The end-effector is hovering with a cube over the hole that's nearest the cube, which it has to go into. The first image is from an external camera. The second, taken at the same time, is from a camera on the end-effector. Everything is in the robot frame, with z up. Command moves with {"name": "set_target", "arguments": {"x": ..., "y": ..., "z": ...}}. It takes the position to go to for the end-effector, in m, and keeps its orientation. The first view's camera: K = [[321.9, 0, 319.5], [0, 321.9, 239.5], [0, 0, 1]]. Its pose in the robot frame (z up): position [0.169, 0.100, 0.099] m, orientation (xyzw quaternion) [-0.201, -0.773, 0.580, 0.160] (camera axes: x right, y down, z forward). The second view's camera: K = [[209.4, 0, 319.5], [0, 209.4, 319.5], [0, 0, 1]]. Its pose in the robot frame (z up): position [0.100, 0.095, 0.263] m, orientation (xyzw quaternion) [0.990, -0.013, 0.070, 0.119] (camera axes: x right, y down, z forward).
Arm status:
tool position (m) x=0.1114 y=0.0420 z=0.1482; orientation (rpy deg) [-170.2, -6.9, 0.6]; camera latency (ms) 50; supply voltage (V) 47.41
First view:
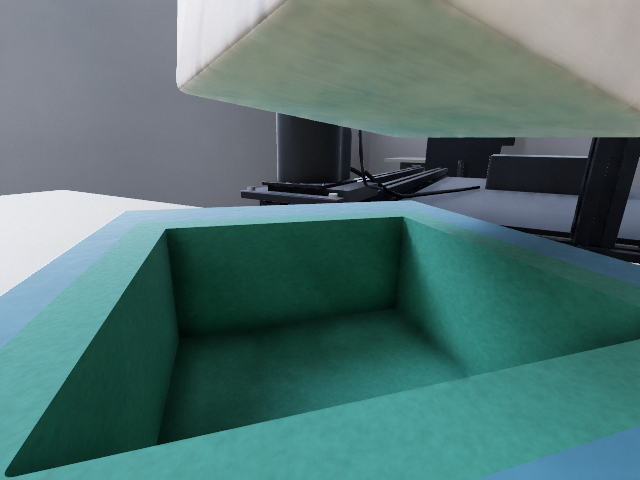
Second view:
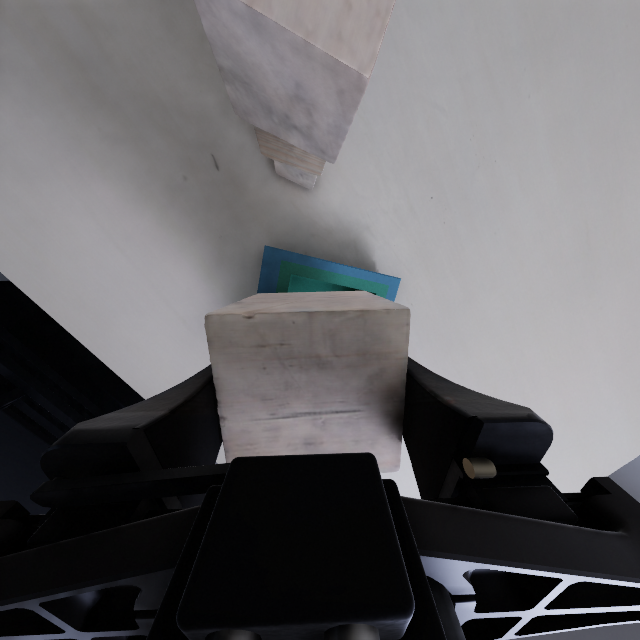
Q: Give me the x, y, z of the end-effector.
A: x=0.1114 y=0.0420 z=0.1482
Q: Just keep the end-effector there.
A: {"name": "set_target", "arguments": {"x": 0.1114, "y": 0.0420, "z": 0.1482}}
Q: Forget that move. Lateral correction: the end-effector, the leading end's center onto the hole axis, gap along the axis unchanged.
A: {"name": "set_target", "arguments": {"x": 0.1268, "y": 0.0450, "z": 0.1482}}
